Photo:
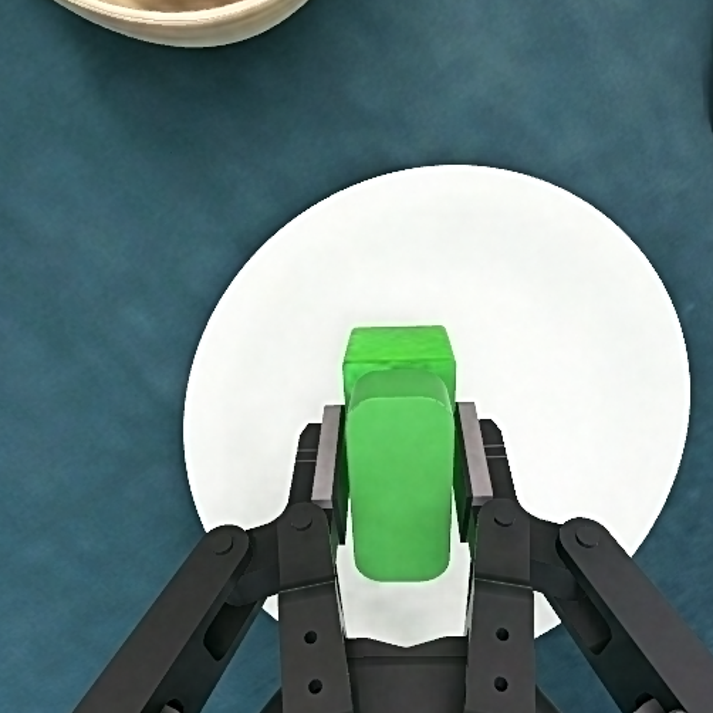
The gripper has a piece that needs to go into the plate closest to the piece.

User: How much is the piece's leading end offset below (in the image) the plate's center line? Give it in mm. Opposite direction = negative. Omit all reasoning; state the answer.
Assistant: -17
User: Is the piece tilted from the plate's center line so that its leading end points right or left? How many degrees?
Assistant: right, 8°
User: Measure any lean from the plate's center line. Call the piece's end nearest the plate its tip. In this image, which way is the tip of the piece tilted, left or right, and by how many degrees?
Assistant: Right, 8 degrees
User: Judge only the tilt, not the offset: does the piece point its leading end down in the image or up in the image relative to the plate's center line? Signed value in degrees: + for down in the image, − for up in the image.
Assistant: -13
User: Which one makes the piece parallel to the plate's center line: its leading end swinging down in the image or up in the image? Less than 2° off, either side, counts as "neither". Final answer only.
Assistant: down
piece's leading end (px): [399, 410]
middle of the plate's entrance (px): [453, 444]
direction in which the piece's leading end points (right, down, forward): [0.02, -0.44, 0.90]
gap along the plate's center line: 11 mm
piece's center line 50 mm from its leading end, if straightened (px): [428, 447]
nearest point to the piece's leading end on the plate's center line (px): [460, 452]
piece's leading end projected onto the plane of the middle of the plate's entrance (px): [395, 404]
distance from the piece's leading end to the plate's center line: 29 mm
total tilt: 16°
